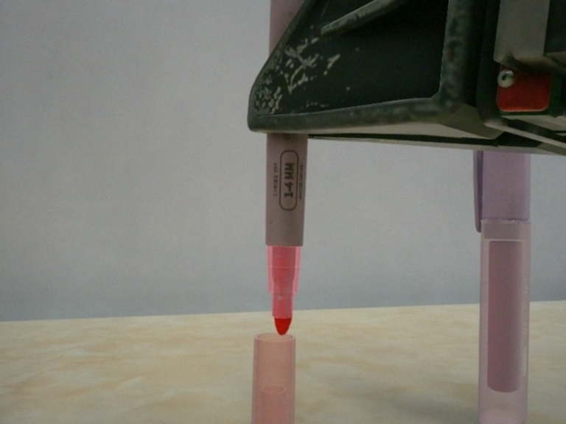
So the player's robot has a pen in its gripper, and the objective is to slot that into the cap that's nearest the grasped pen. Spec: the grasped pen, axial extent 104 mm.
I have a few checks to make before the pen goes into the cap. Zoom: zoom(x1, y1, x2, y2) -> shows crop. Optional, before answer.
zoom(250, 210, 400, 360)
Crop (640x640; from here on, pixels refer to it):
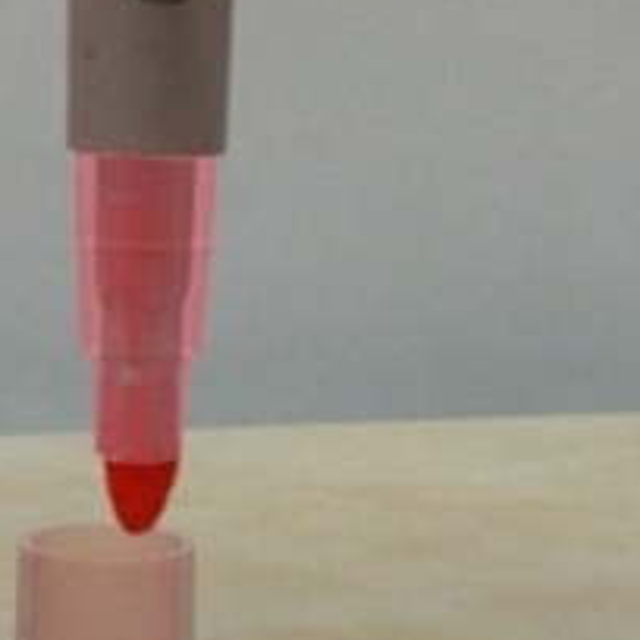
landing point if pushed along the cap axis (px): (135, 560)
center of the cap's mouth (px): (106, 540)
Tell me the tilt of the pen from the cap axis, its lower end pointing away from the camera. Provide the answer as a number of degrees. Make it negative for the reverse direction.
0
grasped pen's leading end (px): (136, 536)
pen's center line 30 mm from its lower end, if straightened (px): (146, 96)
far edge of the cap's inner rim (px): (107, 524)
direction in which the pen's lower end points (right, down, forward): [-0.03, 1.00, -0.01]
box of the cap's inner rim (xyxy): [30, 524, 183, 558]
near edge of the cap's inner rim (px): (105, 558)
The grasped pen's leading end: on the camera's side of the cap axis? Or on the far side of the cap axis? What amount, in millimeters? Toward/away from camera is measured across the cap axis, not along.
camera's side, 6 mm
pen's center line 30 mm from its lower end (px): (148, 97)
